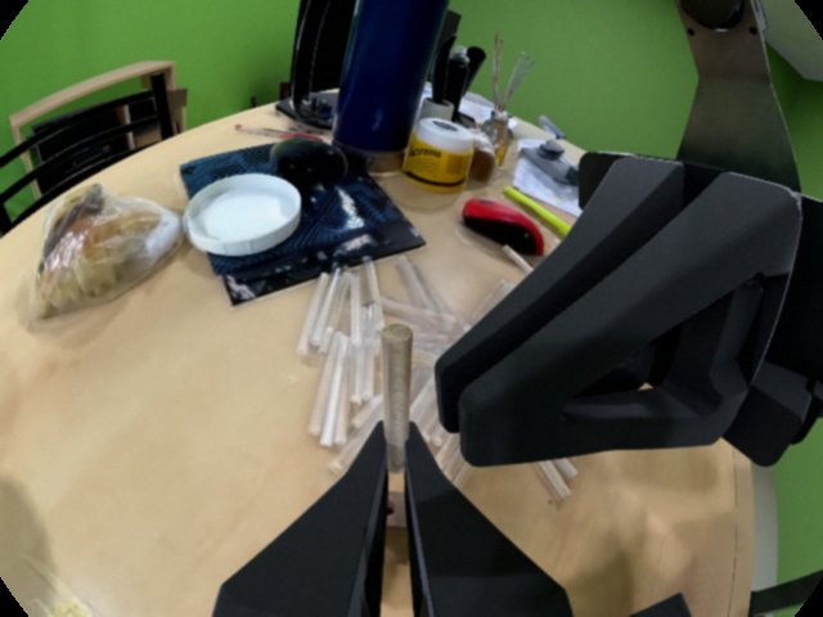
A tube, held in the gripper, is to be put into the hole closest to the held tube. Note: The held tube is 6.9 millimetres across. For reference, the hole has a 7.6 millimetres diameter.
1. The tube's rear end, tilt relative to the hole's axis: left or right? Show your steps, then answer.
Leading end at (396, 465)
50 mm back along its center line: (396, 344)
If it were straight, that would be at (408, 325)
The difference has a component of 10.8 px left
At about 4.47 px/mm, that's 10.8 / 4.47 = 2.4 mm
Its rear end leans asin(2.4 / 50) = 3° that way, so its leading end points right
Answer: Left

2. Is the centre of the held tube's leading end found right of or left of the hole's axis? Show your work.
Leading end at (396, 465), hole at (385, 507)
Gap along the axis ≈ 28.3 mm
Pushed straight in, it lands at (393, 512)
Its miss has a component of 7.5 px right
Scale that way ≈ 2.68 px/mm
Offset = 7.5 / 2.68 = 2.8 mm
Answer: Right

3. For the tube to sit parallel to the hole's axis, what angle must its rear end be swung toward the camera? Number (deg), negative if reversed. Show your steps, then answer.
If it were straight, the tube would be seen about 40° from end-on
It's seen about 30° from end-on
Its rear end leans 40 - 30 = 10° toward the camera, so its leading end points away from the camera
Answer: -10

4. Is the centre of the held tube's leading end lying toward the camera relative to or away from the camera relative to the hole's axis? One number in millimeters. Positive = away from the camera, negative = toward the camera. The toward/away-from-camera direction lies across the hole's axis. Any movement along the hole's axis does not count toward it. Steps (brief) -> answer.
Leading end at (396, 465), hole at (385, 507)
Gap along the axis ≈ 28.3 mm
Pushed straight in, it lands at (393, 512)
Its miss has a component of 4.1 px toward the camera
Scale that way ≈ 2.12 px/mm
Offset = 4.1 / 2.12 = 1.9 mm
Answer: -1.9

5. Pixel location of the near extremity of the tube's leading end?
(396, 475)

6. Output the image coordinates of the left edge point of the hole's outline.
(375, 506)

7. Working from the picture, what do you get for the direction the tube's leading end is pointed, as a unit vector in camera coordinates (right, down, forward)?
[-0.03, 0.84, 0.54]

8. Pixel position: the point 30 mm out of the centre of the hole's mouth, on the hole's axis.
(388, 457)

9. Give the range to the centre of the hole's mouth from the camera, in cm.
13.5 cm

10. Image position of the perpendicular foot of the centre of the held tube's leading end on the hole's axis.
(388, 460)
